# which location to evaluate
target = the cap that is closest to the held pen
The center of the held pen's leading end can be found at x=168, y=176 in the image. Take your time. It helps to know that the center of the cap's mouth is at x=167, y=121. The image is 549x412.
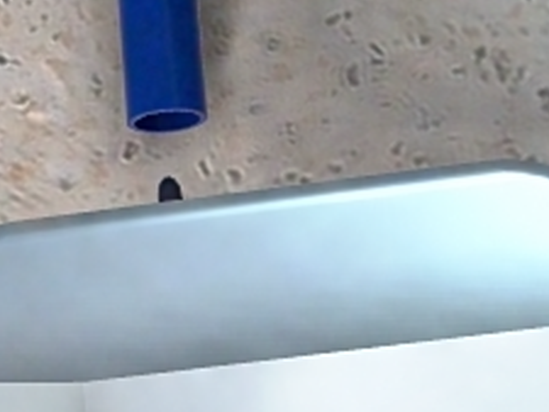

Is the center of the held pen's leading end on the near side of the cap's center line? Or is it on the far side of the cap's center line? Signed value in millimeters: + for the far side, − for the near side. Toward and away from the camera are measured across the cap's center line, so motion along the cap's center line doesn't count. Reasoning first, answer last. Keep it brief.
Leading end at x=168, y=176, cap at x=167, y=121
Gap along the axis ≈ 12.3 mm
Pushed straight in, it lands at x=162, y=108
Its miss has a component of 13.5 px to the near side
Scale that way ≈ 1.65 px/mm
Offset = 13.5 / 1.65 = 8.2 mm
=> -8.2

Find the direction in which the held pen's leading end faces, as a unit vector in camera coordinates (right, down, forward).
[-0.09, -0.99, 0.04]

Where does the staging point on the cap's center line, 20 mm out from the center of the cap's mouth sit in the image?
x=175, y=227

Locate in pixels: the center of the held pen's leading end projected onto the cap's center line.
x=172, y=186

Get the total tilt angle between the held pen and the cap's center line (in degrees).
3
